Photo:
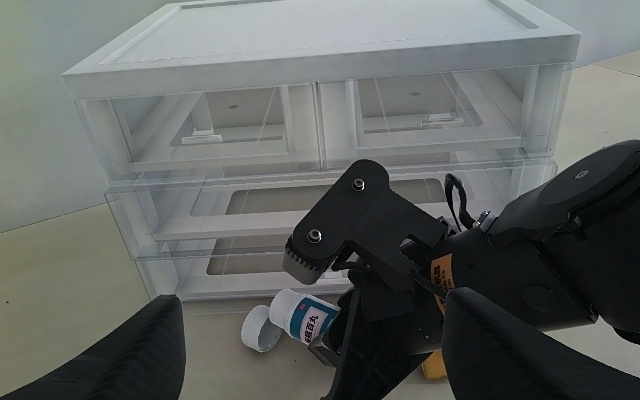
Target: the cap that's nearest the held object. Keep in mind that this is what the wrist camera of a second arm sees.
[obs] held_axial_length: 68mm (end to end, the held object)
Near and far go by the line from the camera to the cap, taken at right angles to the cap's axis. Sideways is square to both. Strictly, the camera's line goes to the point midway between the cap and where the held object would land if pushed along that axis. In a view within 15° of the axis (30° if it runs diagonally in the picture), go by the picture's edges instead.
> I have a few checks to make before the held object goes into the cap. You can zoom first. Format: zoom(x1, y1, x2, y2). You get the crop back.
zoom(210, 250, 360, 400)
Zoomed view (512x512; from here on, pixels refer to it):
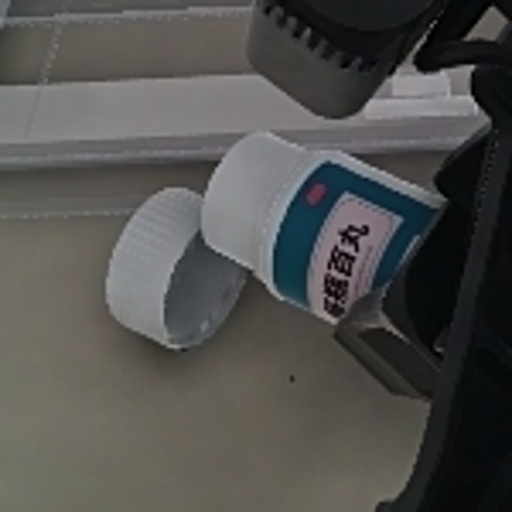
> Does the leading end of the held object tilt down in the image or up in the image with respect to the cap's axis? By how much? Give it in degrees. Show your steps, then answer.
Leading end at [242, 191]
30 mm back along its center line: [341, 238]
If it were straight, that would be at [344, 234]
The difference has a component of 4.5 px down in the image
At about 4.37 px/mm, that's 4.5 / 4.37 = 1.0 mm
Its tail end leans asin(1.0 / 30) = 2° that way, so its leading end points up in the image
So: up, 2°
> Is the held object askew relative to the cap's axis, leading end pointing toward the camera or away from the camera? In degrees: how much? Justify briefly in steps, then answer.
If it were straight, the held object would be seen about 60° from end-on
It's seen about 59° from end-on
Its tail end leans 60 - 59 = 1° toward the camera, so its leading end points away from the camera
So: away, 1°
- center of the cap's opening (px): [208, 280]
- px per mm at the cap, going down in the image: 4.2
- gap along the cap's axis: 2.8 mm
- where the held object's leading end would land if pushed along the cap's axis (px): [233, 187]
